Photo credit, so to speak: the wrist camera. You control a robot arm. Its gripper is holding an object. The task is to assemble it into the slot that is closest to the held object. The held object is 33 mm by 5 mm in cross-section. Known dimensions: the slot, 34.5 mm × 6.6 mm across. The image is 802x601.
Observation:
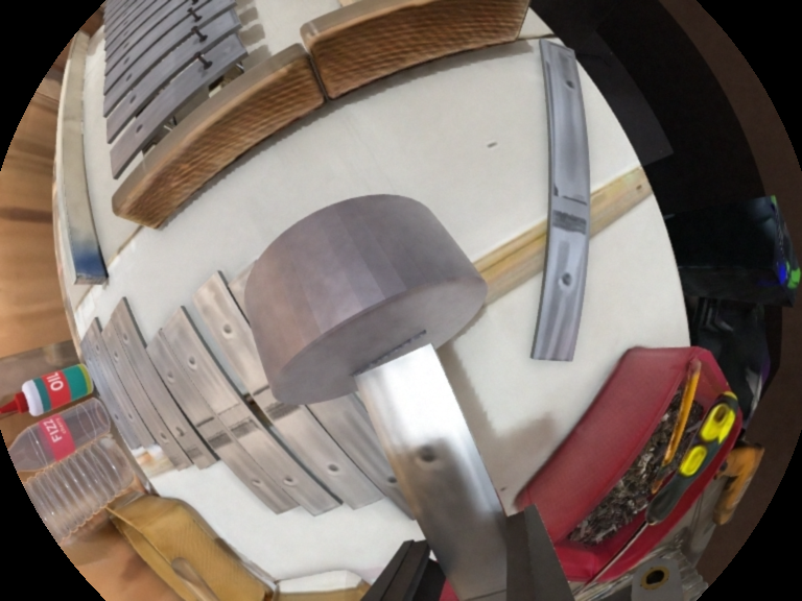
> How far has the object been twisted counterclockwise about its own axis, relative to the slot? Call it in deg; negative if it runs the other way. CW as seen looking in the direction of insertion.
1
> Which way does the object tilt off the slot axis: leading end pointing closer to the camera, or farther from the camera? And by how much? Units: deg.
closer, 6 degrees
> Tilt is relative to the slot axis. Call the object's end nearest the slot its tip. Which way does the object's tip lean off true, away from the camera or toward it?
Toward
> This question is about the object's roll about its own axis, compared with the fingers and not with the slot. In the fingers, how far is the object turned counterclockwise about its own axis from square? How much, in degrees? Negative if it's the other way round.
-5
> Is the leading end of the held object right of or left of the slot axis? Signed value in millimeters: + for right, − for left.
0.4
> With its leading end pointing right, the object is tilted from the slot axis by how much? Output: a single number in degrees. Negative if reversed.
6
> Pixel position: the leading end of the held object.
[392, 361]
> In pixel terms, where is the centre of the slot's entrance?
[387, 354]
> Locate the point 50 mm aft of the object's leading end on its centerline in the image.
[443, 478]
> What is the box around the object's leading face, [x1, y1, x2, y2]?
[352, 343, 433, 377]
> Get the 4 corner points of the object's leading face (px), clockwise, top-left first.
[352, 377], [431, 343], [433, 344], [357, 376]
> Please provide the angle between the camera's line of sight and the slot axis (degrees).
75 degrees
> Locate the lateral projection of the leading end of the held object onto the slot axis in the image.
[391, 361]
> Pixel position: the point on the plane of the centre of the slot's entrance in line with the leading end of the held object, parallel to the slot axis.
[388, 354]
